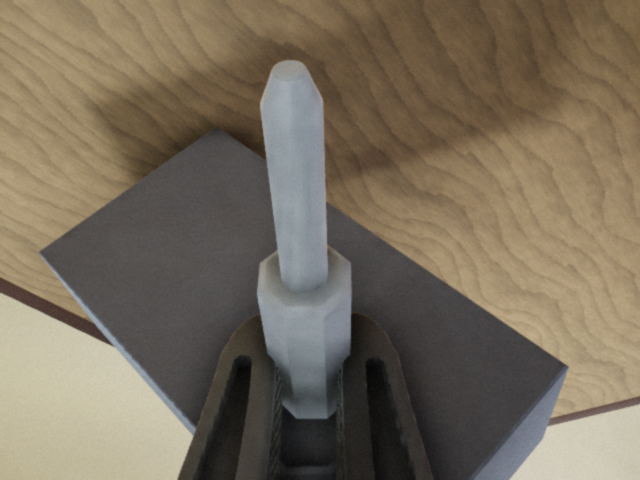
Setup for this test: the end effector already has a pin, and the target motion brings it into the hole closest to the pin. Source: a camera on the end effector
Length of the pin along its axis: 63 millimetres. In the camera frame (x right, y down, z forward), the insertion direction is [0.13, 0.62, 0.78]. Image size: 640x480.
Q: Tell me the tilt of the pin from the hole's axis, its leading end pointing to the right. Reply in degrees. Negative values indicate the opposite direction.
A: -6

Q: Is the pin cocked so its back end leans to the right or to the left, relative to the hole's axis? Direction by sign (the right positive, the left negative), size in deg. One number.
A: +6

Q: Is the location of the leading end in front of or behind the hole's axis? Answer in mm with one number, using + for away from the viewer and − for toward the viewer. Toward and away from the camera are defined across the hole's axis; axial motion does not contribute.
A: +2.3

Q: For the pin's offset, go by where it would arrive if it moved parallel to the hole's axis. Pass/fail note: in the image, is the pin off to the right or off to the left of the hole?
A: Off to the right

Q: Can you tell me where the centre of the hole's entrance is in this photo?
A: (308, 417)

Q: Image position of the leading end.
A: (312, 386)

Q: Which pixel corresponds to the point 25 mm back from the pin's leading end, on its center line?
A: (306, 303)

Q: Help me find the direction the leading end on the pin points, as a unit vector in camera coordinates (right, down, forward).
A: [0.03, 0.63, 0.77]

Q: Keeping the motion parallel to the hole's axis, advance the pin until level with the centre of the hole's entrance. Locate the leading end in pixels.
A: (317, 400)

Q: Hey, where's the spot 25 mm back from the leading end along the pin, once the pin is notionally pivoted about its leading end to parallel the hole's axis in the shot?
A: (286, 306)

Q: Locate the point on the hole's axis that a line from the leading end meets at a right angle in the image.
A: (303, 404)

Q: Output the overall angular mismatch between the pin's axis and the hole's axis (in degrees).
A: 6
